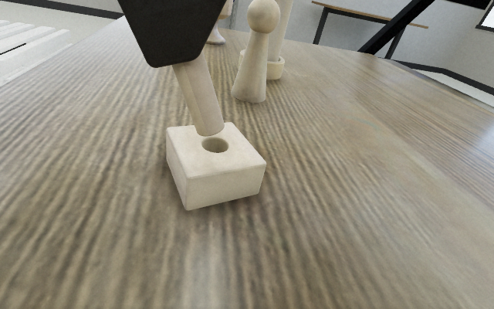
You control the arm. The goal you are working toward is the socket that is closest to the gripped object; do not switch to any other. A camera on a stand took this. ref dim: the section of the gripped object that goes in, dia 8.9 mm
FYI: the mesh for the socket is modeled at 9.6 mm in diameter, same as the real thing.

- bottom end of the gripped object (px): (211,129)
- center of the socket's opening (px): (215,144)
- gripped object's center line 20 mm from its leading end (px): (190,64)
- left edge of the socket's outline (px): (201,142)
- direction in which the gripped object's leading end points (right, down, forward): [0.20, 0.80, 0.56]
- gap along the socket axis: 11 mm
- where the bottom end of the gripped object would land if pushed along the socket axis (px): (208,158)
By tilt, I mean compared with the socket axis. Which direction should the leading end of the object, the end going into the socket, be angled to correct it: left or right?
left
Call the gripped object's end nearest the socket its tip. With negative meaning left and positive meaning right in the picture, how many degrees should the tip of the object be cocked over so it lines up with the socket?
-22°
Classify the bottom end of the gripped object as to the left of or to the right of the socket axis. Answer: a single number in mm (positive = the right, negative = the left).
-2
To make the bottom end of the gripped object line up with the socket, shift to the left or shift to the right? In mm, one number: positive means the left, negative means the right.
-2
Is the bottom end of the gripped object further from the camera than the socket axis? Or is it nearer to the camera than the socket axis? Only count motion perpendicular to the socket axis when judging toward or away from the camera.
nearer
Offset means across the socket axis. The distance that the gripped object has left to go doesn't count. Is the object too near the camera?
Yes
